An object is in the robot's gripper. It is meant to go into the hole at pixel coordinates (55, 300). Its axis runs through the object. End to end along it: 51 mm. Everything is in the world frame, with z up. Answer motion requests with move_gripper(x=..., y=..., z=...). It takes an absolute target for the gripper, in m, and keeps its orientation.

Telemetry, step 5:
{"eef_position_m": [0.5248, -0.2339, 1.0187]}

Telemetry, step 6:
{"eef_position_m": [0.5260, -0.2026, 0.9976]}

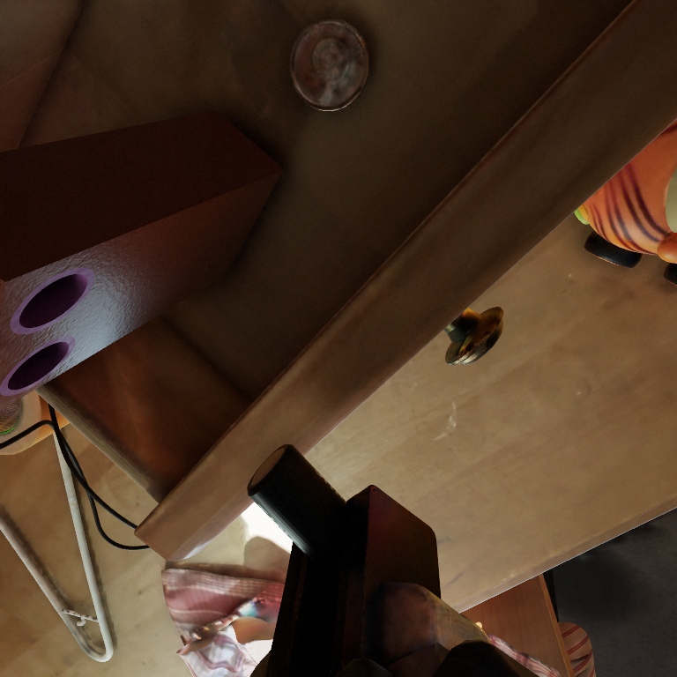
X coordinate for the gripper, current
0.5260
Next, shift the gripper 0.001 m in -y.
move_gripper(x=0.5260, y=-0.2036, z=0.9976)
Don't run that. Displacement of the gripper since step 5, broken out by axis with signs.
[0.0012, 0.0313, -0.0211]
